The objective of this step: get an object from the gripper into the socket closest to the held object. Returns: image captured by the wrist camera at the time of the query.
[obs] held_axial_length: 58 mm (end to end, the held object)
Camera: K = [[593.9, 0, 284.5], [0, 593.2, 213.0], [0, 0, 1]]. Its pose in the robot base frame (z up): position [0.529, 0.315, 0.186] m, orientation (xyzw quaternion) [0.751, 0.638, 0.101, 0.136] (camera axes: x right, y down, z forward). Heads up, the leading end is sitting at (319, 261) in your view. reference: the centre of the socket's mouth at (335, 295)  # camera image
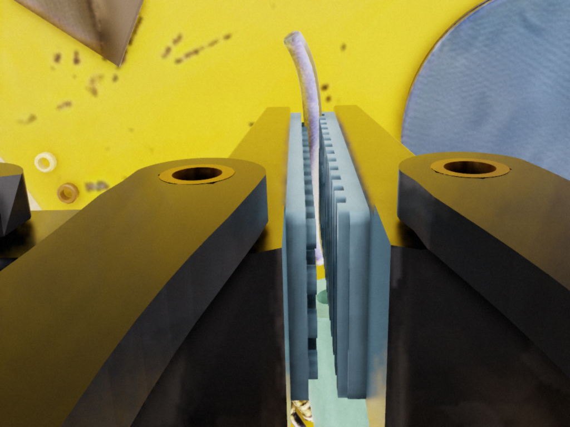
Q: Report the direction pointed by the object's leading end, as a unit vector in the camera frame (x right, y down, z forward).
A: [0.08, 0.70, 0.71]
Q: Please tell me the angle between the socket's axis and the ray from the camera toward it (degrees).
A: 63
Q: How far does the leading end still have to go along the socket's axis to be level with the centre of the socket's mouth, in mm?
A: 9.3 mm
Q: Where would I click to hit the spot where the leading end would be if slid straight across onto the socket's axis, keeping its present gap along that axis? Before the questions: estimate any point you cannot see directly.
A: (329, 260)
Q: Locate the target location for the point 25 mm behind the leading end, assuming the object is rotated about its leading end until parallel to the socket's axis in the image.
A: (302, 158)
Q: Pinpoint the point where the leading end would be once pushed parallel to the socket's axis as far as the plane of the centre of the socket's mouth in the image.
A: (324, 297)
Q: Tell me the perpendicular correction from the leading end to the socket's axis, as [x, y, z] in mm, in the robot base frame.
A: [0.0, 2.5, -0.1]
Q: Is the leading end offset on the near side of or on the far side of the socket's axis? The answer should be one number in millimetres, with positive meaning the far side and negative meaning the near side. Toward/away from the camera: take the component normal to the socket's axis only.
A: -0.1
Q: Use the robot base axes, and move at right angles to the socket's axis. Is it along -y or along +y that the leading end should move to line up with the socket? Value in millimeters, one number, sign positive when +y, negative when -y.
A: 2.5
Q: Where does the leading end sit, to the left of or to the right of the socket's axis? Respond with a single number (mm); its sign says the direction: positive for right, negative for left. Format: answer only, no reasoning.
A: -2.5
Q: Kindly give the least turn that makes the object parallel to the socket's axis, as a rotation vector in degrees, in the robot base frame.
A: [0, -26, 5]
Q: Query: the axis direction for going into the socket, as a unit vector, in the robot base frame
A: [1.00, 0.00, 0.00]
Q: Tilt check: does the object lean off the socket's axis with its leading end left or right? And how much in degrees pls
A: 4° left
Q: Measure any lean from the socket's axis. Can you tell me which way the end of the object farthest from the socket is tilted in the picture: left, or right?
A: Right
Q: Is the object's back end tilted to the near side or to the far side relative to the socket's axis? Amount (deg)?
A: 26° to the near side
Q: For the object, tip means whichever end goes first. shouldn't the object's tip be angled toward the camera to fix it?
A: yes
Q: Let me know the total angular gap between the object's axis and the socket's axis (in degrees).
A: 26
